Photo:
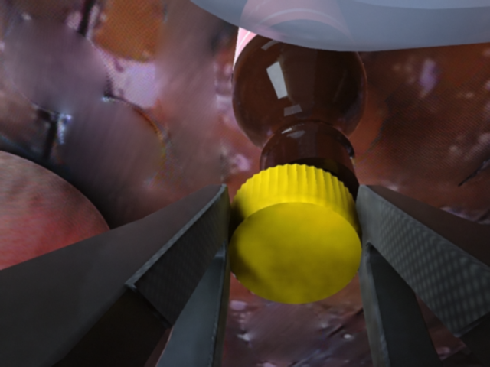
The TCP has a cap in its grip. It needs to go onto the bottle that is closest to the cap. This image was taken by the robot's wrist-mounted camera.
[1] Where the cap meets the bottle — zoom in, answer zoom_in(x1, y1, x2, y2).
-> zoom_in(180, 110, 410, 340)
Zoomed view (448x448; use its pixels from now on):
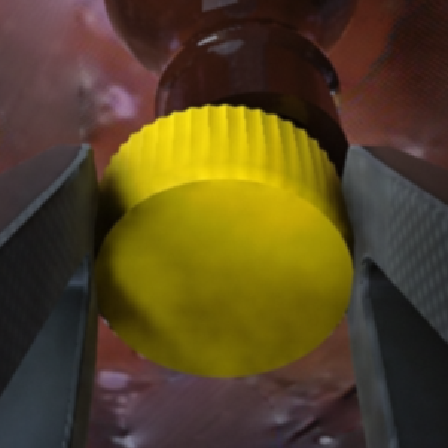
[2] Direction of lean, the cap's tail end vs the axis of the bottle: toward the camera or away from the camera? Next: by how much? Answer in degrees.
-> toward, 8.5 degrees
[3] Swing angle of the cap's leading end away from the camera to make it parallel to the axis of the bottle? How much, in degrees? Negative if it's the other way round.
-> -8.5
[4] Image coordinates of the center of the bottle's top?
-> [254, 167]
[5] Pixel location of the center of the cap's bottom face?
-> [218, 212]
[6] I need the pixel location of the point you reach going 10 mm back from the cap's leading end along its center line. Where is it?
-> [220, 263]
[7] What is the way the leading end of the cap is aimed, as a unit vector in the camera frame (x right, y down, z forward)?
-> [0.07, -0.52, 0.85]
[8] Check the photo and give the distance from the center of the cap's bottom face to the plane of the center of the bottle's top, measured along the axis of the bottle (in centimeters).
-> 0.8 cm
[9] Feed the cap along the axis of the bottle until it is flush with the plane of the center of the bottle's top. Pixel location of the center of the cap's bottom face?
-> [215, 168]
